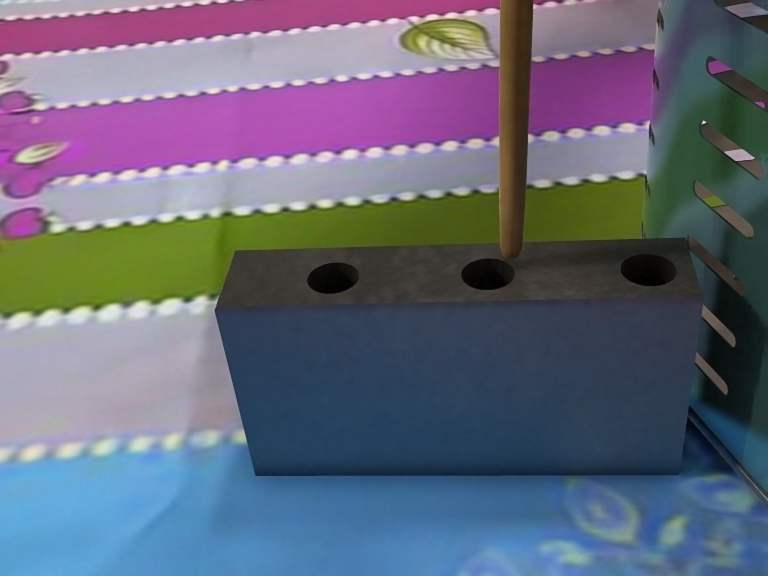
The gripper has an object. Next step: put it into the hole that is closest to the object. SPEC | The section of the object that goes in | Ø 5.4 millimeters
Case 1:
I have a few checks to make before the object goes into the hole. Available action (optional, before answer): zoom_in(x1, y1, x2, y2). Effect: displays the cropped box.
zoom_in(430, 150, 630, 350)
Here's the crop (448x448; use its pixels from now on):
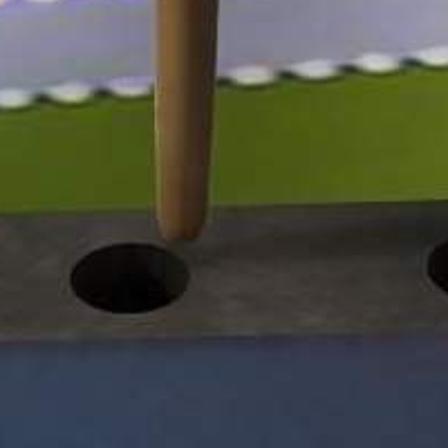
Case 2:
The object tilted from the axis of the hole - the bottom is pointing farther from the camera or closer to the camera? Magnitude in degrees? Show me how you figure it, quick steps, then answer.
Bottom at (181, 240)
10 mm back along its center line: (184, 139)
If it were straight, that would be at (180, 145)
The difference has a component of 6.2 px farther from the camera
At about 6.34 px/mm, that's 6.2 / 6.34 = 1.0 mm
Its top leans asin(1.0 / 10) = 6° that way, so its bottom points closer to the camera
Final answer: 6° closer
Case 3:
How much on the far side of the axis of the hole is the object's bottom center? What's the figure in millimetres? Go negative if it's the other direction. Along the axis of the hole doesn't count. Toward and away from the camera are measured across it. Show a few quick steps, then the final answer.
Bottom at (181, 240), hole at (129, 277)
Gap along the axis ≈ 1.5 mm
Pushed straight in, it lands at (182, 253)
Its miss has a component of 22.5 px farther from the camera
Scale that way ≈ 6.66 px/mm
Offset = 22.5 / 6.66 = 3.4 mm
Final answer: 3.4
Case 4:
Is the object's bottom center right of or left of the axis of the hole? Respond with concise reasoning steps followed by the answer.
Bottom at (181, 240), hole at (129, 277)
Gap along the axis ≈ 1.5 mm
Pushed straight in, it lands at (182, 253)
Its miss has a component of 52.8 px right
Scale that way ≈ 11.38 px/mm
Offset = 52.8 / 11.38 = 4.6 mm
Final answer: Right
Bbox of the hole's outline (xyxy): [69, 242, 190, 314]
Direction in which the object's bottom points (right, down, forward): [0.04, 0.85, 0.52]
